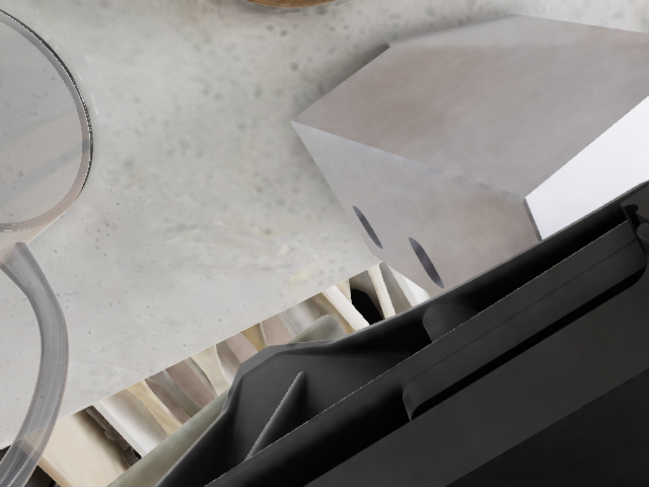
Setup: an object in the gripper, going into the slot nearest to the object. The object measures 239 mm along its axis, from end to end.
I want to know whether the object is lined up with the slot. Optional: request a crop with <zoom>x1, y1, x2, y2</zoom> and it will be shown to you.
<zoom>280, 150, 510, 380</zoom>
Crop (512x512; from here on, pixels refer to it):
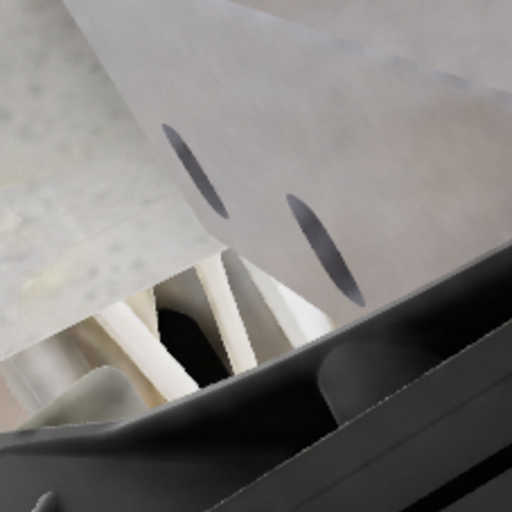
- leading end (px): [143, 404]
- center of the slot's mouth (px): [326, 251]
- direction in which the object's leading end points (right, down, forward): [0.80, -0.59, 0.15]
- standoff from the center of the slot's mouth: 35.4 mm
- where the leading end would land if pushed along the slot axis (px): [337, 245]
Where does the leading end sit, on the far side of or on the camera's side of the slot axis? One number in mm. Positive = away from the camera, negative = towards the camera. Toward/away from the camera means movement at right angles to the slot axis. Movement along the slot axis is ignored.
-6.9
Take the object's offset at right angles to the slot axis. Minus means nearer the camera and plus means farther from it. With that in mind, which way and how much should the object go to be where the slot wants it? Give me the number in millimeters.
+6.9 mm
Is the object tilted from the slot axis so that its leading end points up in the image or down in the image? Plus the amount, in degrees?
down, 1.7 degrees
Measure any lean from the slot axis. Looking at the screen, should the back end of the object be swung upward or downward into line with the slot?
downward
